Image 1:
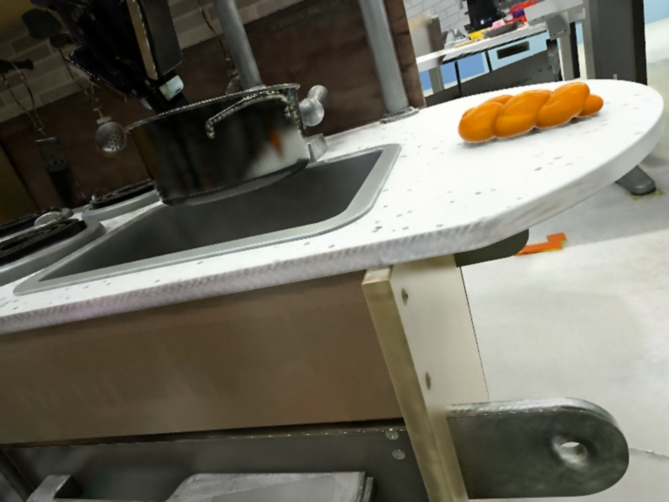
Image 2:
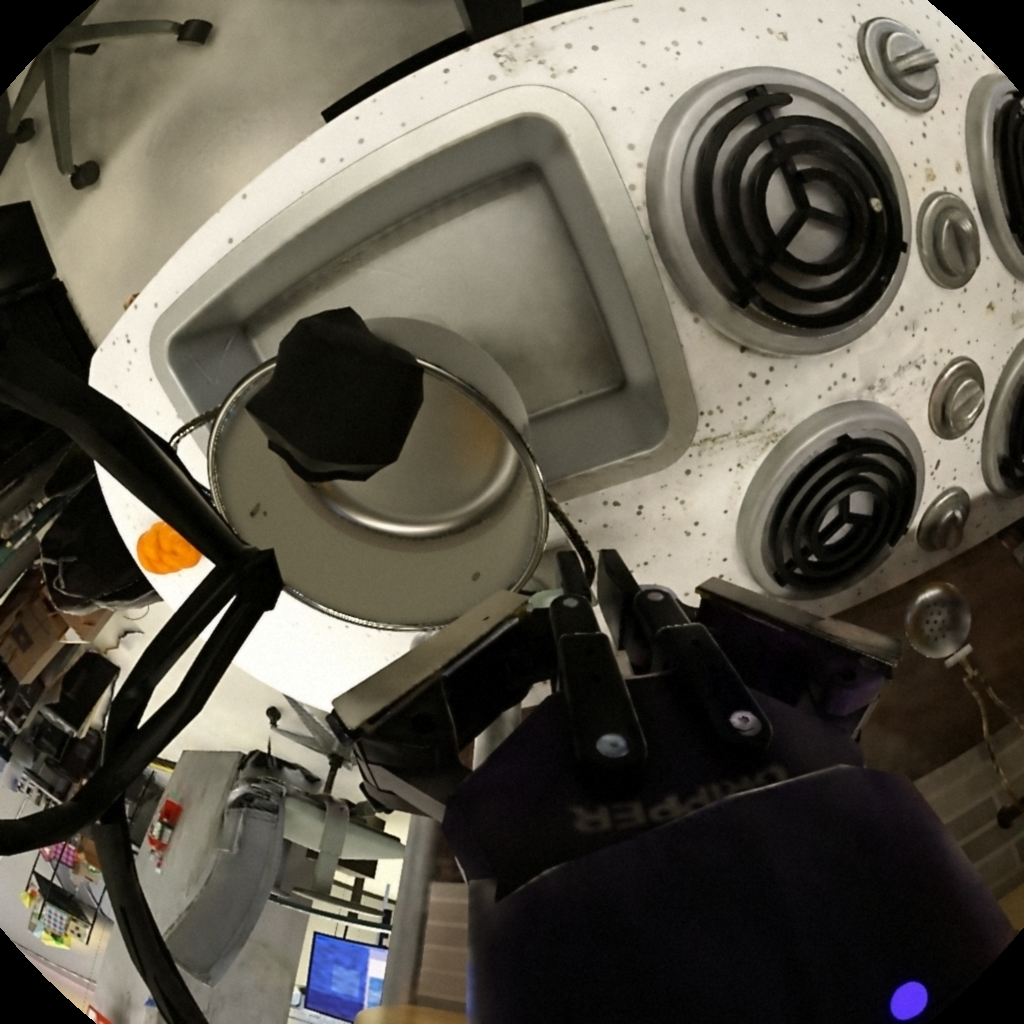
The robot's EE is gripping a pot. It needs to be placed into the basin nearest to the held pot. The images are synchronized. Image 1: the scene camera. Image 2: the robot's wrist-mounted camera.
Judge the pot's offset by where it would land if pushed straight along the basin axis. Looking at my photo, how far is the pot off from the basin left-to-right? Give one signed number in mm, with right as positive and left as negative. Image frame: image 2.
+7.5 mm

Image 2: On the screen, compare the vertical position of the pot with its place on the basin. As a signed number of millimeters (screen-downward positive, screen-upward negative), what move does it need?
-26.7 mm

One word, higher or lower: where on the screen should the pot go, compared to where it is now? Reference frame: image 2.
higher

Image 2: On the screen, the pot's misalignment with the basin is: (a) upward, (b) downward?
(b) downward

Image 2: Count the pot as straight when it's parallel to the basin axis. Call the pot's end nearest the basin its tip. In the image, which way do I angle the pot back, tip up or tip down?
Tip down

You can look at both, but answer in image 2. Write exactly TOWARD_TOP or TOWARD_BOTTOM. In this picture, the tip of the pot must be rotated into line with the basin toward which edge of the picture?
TOWARD_BOTTOM
